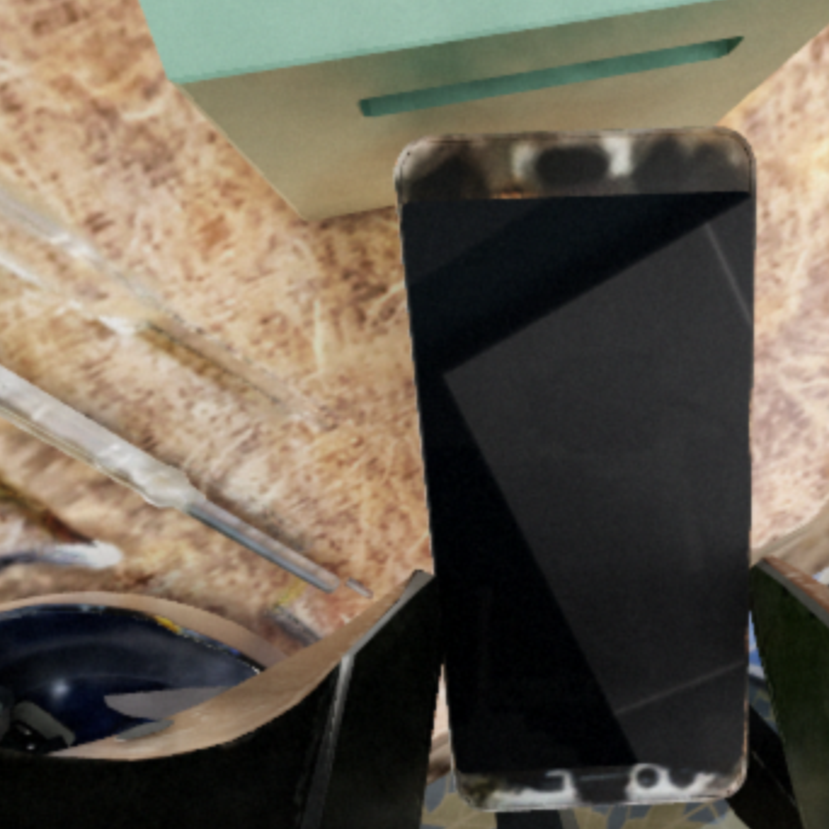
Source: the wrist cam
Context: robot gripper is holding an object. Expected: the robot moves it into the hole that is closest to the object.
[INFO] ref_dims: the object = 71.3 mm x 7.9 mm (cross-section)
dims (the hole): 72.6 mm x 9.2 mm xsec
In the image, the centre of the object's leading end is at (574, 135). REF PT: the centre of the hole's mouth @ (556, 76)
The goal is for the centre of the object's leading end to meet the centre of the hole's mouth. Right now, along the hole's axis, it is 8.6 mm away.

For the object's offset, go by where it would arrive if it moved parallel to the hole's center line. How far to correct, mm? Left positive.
1.3 mm
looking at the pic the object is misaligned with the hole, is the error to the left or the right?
to the right
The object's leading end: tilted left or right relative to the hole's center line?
right
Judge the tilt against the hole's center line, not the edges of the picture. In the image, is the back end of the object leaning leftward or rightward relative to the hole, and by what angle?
Leftward, 10°
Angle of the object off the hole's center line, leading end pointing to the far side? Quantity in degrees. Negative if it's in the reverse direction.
6
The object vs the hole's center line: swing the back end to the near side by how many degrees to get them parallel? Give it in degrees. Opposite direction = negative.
-6
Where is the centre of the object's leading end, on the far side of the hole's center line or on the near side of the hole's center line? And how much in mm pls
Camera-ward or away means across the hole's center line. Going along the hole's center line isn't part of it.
5.5 mm to the far side
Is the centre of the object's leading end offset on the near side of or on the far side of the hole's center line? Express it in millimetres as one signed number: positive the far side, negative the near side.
5.5
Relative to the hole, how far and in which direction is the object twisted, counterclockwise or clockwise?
It's twisted 11° counterclockwise.
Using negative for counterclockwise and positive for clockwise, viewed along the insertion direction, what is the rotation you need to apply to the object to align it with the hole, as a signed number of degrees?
+11°
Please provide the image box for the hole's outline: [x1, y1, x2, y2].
[358, 39, 743, 114]
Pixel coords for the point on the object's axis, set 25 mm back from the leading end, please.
(580, 271)
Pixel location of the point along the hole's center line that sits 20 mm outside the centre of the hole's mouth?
(579, 195)
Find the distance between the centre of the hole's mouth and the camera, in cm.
15.0 cm
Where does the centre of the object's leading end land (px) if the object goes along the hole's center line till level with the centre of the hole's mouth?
(565, 85)
